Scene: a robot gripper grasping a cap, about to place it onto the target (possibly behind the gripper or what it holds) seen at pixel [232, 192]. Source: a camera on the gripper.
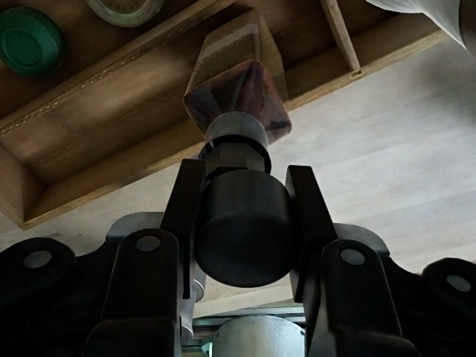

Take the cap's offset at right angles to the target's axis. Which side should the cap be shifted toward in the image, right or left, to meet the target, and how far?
Left, 4 mm

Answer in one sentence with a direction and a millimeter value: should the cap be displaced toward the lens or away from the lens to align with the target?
It should be displaced 5 mm away from the lens.

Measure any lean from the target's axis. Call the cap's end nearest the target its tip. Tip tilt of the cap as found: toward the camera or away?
As found, the tip is tilted 2° away from the camera.
